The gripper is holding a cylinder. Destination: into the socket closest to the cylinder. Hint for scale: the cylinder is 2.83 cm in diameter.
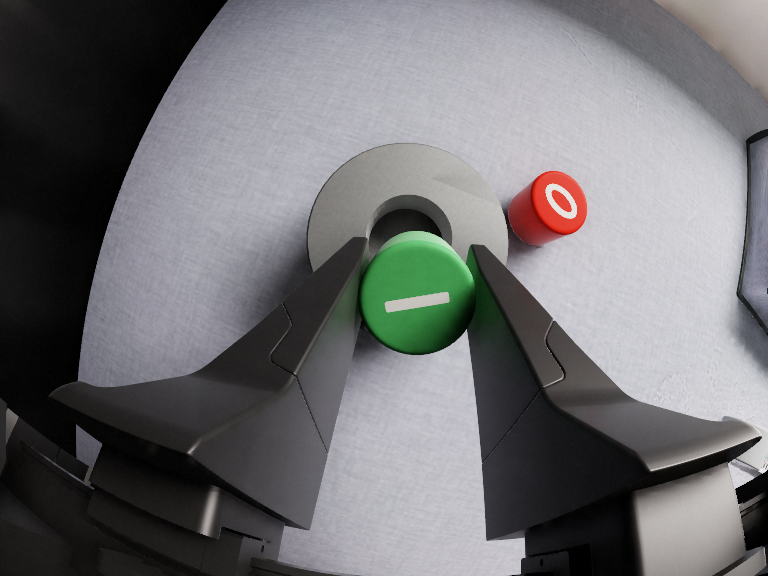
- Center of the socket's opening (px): (409, 235)
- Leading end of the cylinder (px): (416, 275)
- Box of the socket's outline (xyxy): [366, 194, 452, 278]
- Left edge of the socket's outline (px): (366, 235)
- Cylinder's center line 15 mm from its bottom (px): (416, 287)
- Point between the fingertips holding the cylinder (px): (411, 255)
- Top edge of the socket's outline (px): (409, 194)
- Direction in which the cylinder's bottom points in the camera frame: [0.08, -0.25, 0.97]
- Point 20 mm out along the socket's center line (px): (415, 221)

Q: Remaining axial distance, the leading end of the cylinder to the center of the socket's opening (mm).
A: Can't tell exactly from nearly end-on: probably 0 to 11 mm. A look from the side would settle it.
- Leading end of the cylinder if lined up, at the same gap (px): (411, 231)

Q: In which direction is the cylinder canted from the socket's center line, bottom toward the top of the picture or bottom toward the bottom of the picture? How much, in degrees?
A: Up, 17°

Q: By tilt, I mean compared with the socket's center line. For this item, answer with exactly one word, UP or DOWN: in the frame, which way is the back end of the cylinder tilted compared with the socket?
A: DOWN

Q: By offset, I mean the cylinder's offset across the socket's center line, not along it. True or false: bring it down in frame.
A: False

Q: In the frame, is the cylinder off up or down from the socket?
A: down

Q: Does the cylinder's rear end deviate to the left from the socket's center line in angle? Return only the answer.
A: Yes

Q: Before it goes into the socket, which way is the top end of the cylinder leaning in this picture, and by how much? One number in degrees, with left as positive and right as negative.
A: 5°
